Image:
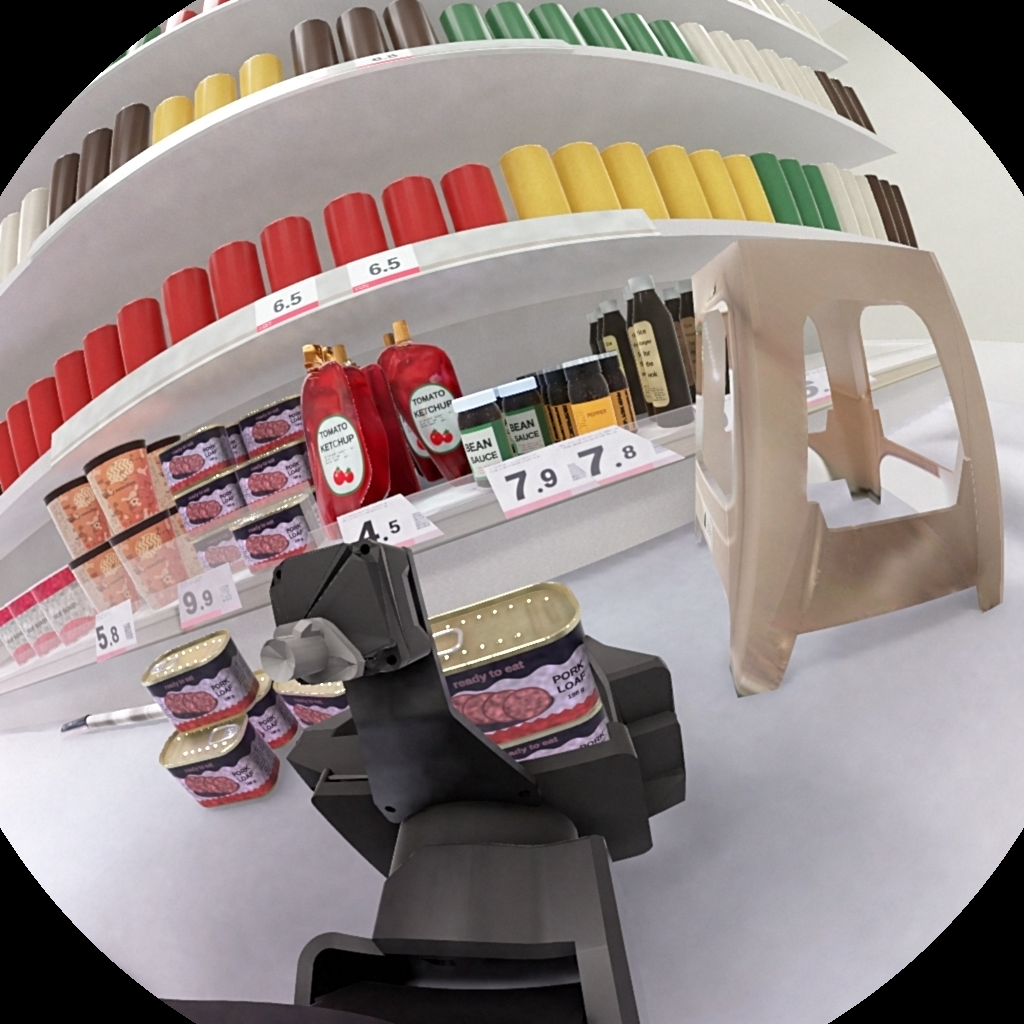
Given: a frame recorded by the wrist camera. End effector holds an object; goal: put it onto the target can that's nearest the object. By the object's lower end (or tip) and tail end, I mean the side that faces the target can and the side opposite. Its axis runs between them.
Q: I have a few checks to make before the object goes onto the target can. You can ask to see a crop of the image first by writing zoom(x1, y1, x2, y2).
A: zoom(350, 510, 680, 840)
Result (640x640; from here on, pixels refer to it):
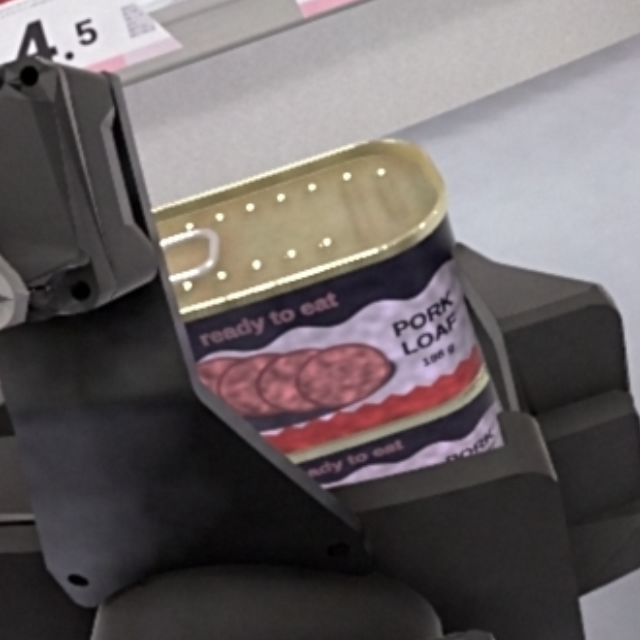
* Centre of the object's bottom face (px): (319, 387)
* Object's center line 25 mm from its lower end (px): (292, 325)
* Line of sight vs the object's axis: 49°
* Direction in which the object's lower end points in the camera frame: [0.30, 0.92, 0.26]
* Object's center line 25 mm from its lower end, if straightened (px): (294, 327)
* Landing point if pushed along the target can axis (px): (321, 391)

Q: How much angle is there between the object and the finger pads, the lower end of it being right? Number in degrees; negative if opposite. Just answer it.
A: 1

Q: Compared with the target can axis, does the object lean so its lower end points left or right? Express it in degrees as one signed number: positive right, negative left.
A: 1

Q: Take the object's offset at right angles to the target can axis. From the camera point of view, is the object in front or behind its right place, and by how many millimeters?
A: In front, 6 mm

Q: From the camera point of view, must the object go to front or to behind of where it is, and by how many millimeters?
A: To behind, 6 mm

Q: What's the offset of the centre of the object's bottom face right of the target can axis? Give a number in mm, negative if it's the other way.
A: -2

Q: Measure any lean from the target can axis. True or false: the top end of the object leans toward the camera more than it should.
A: False
